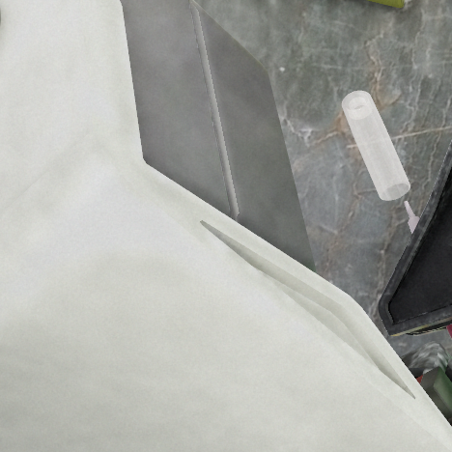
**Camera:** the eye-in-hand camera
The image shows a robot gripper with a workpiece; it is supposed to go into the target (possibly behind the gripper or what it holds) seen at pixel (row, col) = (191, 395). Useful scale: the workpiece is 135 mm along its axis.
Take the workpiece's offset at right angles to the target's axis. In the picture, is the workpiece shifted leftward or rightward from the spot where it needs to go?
It's shifted rightward.
